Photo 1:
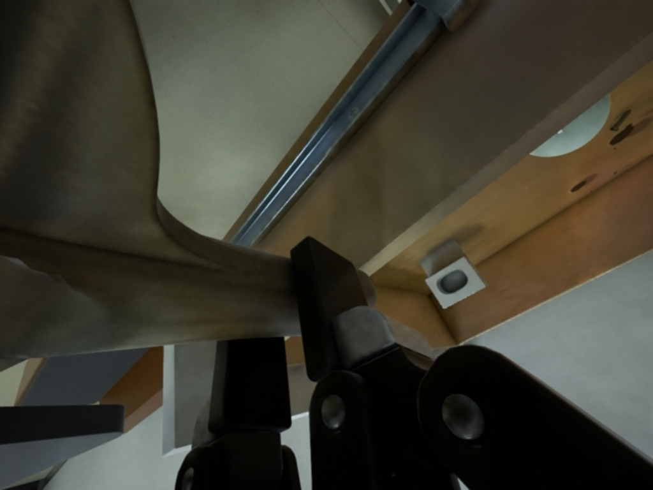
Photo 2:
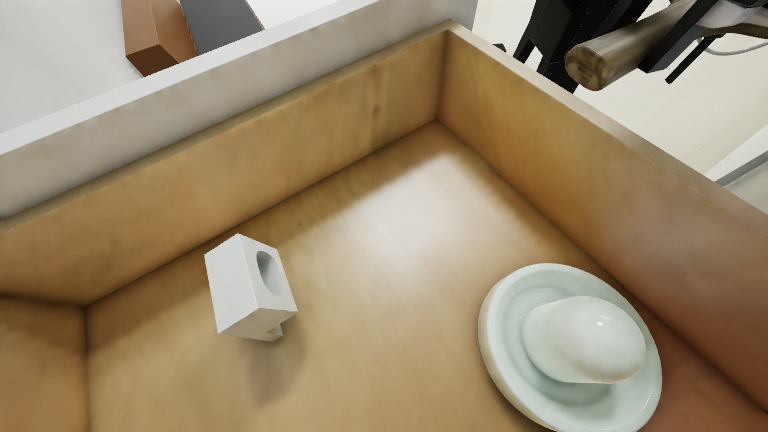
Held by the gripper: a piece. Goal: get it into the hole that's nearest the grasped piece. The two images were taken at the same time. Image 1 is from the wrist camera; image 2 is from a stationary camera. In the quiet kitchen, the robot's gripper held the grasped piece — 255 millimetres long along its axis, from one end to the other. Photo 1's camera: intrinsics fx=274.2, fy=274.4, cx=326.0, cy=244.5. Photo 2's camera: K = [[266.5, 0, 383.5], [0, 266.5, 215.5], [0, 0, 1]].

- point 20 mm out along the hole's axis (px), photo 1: (448, 282)
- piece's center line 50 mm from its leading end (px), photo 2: (655, 35)
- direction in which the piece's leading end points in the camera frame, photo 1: [0.54, 0.21, 0.81]
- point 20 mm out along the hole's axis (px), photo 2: (296, 256)
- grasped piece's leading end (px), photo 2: (584, 69)
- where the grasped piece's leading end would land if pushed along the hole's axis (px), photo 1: (448, 282)
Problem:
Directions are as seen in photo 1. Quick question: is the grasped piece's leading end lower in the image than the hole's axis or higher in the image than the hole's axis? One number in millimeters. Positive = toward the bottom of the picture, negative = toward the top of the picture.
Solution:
0.5
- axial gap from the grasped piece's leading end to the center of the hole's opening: 234.1 mm
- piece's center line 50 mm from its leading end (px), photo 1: (250, 295)
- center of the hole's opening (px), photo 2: (270, 272)
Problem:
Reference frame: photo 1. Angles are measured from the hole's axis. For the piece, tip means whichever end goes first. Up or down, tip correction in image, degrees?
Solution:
Up 7.7°
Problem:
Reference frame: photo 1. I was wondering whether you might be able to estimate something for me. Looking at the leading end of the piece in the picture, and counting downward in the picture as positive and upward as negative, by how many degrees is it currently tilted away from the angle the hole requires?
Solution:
+7.7°
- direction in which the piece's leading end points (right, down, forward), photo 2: [-0.90, 0.43, -0.02]
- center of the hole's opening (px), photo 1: (451, 281)
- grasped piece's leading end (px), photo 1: (343, 302)
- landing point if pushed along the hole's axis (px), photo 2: (270, 269)
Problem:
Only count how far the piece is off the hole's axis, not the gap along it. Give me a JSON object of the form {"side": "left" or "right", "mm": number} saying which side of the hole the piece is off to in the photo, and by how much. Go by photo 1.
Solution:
{"side": "left", "mm": 3.0}
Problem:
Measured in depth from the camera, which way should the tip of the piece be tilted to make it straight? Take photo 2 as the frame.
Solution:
Away from the camera
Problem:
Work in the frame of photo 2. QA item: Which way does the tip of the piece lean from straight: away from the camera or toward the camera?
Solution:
The tip leans 3.0° toward the camera.
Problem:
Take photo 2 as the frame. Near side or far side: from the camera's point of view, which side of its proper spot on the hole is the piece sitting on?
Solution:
Far side
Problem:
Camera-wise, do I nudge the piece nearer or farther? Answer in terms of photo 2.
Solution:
nearer
